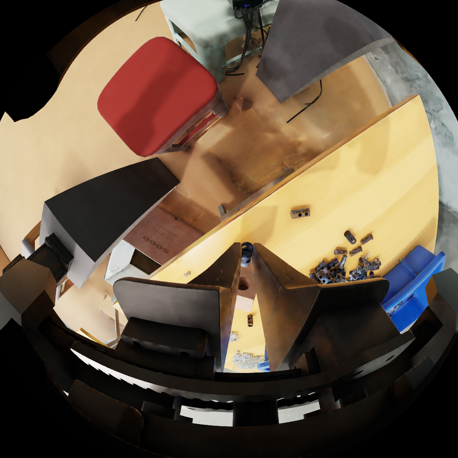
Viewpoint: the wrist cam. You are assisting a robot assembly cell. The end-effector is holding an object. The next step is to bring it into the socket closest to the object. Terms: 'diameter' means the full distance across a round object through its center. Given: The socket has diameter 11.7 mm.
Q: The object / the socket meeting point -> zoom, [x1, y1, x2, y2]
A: [210, 230, 310, 330]
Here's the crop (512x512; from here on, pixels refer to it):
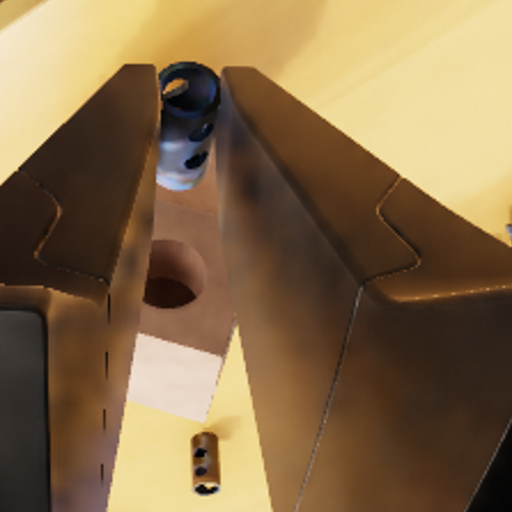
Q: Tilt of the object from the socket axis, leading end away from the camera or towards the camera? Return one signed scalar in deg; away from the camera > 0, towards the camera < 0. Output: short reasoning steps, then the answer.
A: If it were straight, the object would be seen about 39° from end-on
It's seen about 31° from end-on
Its rear end leans 39 - 31 = 8° towards the camera, so its leading end points away from the camera
So: +8
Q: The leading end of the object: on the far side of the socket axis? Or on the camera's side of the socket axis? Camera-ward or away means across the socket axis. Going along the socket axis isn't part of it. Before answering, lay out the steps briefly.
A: Leading end at [178, 164], socket at [166, 273]
Gap along the axis ≈ 13.9 mm
Pushed straight in, it lands at [171, 223]
Its miss has a component of 50.4 px away from the camera
Scale that way ≈ 5.66 px/mm
Offset = 50.4 / 5.66 = 8.9 mm
So: Far side
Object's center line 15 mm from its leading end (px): [186, 103]
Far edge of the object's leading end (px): [180, 139]
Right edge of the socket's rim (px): [207, 277]
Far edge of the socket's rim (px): [170, 239]
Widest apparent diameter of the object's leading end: 62 px
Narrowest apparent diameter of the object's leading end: 53 px
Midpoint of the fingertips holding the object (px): [177, 105]
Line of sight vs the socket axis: 32°
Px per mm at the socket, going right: 7.1
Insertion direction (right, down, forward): [0.00, 0.76, 0.65]
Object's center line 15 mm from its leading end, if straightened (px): [186, 89]
